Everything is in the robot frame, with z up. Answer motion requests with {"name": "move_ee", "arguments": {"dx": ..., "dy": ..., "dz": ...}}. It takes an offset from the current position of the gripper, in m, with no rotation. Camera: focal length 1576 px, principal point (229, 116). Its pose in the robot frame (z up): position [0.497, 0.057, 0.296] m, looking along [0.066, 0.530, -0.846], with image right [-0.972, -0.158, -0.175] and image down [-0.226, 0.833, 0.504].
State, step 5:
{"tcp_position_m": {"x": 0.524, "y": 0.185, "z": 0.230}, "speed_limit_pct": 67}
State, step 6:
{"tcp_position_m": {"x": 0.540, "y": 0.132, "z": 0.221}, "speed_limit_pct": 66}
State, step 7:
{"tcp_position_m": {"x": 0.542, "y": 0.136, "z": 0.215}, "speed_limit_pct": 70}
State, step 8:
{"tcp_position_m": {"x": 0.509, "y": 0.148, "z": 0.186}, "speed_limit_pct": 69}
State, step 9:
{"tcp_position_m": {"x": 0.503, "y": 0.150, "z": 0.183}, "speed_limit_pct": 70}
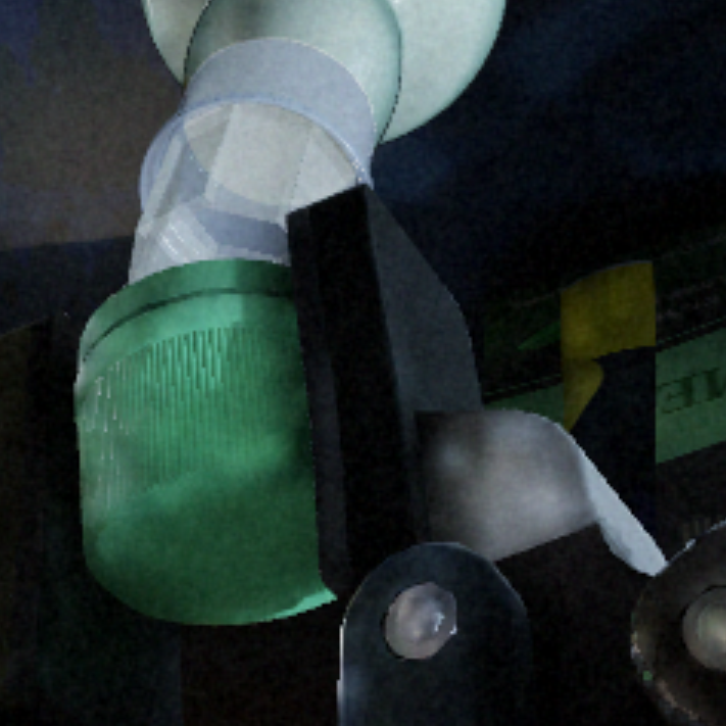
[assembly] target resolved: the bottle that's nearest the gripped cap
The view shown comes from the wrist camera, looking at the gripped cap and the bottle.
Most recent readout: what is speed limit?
70%
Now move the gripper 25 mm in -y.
{"name": "move_ee", "arguments": {"dx": 0.000, "dy": -0.025, "dz": 0.000}}
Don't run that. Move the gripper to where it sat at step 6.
{"name": "move_ee", "arguments": {"dx": 0.037, "dy": -0.018, "dz": 0.038}}
